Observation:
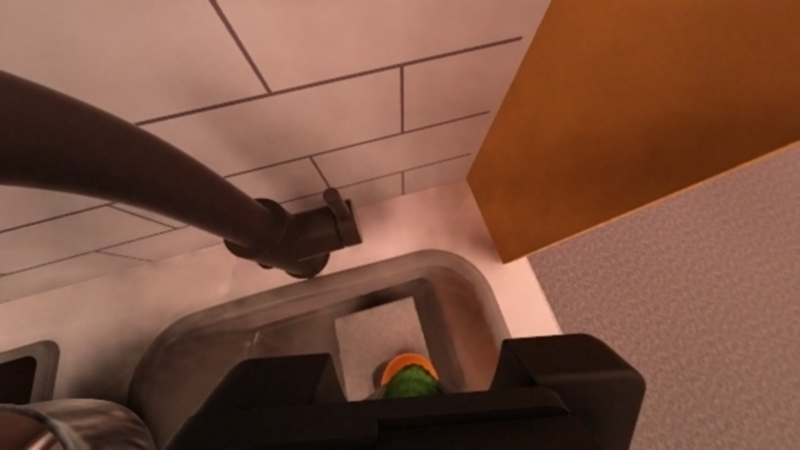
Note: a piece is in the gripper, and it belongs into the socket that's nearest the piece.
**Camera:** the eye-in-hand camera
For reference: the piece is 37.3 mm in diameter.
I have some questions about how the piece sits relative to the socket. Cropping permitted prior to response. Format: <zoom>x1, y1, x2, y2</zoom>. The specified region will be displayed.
<zoom>300, 290, 460, 450</zoom>
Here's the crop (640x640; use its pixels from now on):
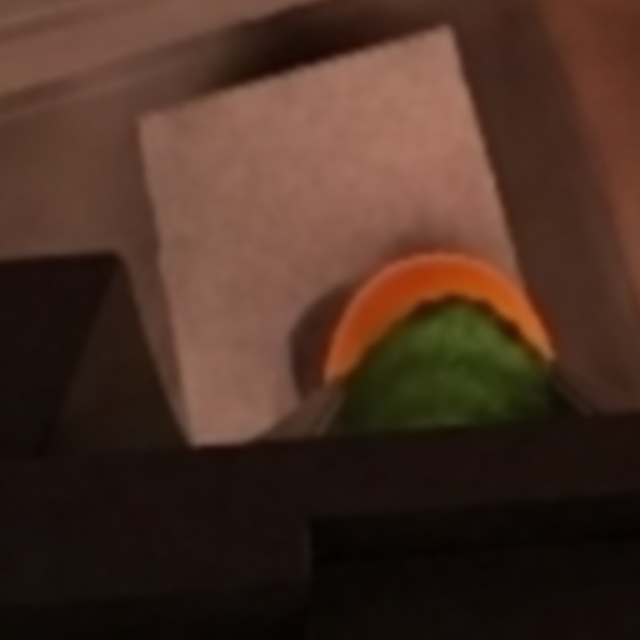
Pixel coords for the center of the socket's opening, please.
[381, 397]
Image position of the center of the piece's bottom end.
[440, 374]
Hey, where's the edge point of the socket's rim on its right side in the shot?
[490, 401]
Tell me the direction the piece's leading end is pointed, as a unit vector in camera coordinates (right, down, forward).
[0.02, 0.41, 0.91]
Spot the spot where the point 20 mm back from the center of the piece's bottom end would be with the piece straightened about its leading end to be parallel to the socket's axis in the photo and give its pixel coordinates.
[443, 416]
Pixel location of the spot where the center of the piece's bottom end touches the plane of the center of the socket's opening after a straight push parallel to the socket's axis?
[438, 360]
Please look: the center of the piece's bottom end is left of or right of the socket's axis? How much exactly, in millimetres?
10.1 mm right
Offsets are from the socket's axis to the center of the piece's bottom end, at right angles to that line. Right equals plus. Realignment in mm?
-10.1 mm
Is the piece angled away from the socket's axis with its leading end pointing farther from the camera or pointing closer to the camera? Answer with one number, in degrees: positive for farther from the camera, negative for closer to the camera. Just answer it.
+5
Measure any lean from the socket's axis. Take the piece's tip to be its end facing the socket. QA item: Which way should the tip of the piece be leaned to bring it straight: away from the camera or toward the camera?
The tip should be leaned 5° toward the camera.
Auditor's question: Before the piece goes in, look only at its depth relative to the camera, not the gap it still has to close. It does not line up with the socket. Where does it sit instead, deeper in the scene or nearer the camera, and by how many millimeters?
Nearer the camera, 5.9 mm
